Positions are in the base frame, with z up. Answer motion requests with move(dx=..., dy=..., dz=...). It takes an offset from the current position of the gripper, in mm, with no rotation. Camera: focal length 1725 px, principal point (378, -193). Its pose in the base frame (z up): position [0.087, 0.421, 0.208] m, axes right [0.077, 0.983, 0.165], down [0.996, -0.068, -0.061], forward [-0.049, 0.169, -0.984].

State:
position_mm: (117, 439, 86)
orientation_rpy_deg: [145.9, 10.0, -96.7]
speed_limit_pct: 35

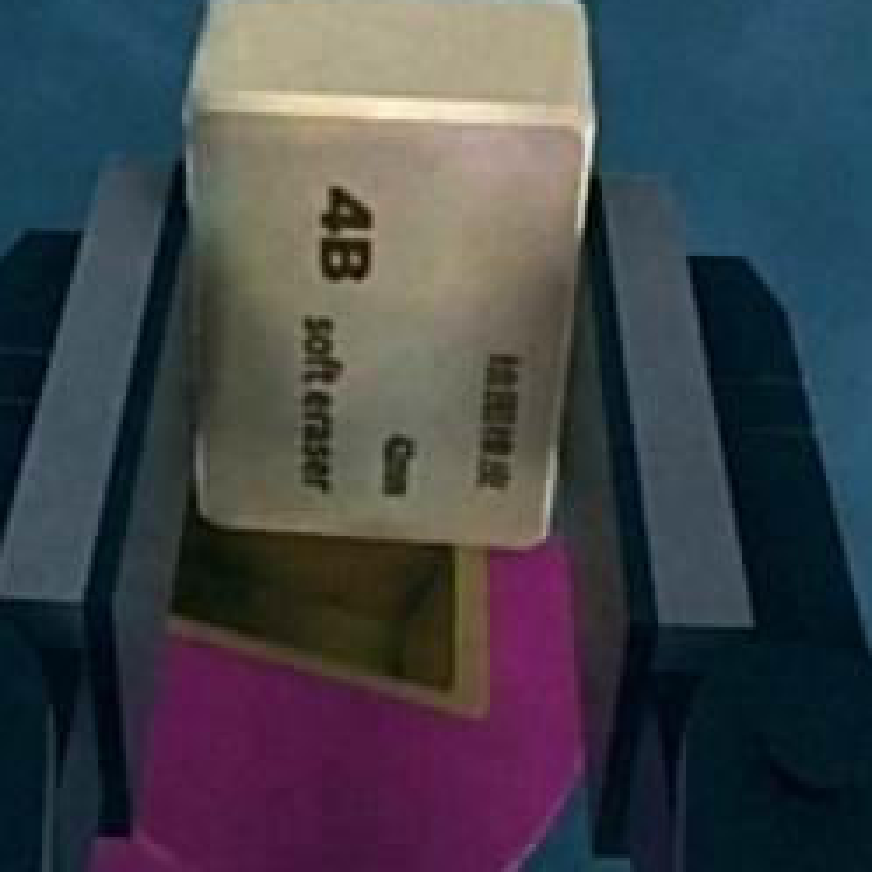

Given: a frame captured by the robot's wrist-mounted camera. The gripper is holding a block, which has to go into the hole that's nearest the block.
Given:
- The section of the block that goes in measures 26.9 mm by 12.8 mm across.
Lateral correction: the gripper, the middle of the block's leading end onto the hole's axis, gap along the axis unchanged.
move(dx=-2, dy=1, dz=-4)
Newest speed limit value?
35%
